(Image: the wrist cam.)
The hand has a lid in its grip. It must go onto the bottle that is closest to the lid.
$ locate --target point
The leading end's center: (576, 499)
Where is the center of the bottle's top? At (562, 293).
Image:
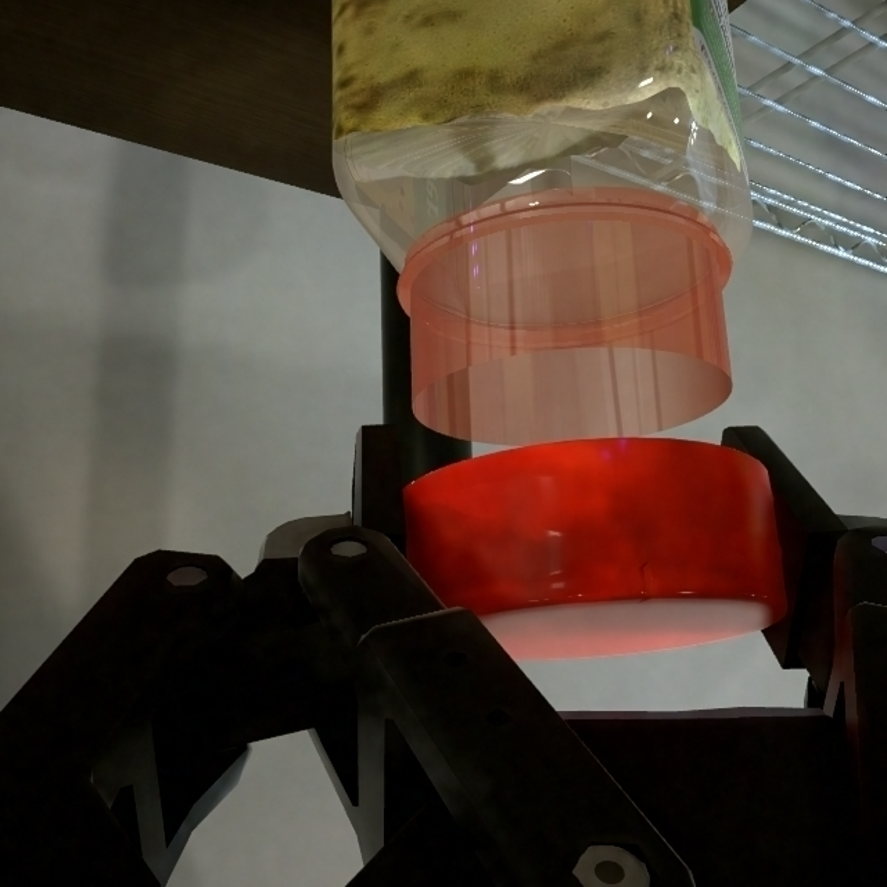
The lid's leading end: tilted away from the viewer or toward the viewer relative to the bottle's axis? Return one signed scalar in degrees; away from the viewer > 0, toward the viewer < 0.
3
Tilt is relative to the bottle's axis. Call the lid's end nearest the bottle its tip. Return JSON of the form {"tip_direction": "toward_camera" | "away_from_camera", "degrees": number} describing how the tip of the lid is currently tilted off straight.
{"tip_direction": "away_from_camera", "degrees": 3}
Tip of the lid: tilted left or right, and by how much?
Left by 2°
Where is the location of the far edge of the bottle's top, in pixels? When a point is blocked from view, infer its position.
(566, 351)
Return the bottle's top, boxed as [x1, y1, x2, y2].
[399, 212, 732, 351]
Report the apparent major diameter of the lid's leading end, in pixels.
378 px
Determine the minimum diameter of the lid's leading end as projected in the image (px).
103 px
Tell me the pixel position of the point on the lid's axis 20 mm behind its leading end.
(589, 634)
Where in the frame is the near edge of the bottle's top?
(556, 213)
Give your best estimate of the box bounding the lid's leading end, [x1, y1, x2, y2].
[392, 436, 767, 544]
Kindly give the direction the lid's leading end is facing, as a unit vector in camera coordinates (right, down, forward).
[-0.05, -0.94, 0.33]
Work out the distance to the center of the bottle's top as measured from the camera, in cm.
16.4 cm
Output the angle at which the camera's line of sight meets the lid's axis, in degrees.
74 degrees
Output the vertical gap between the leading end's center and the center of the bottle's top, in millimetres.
33 mm
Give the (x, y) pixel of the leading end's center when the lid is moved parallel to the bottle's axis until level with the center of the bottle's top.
(562, 292)
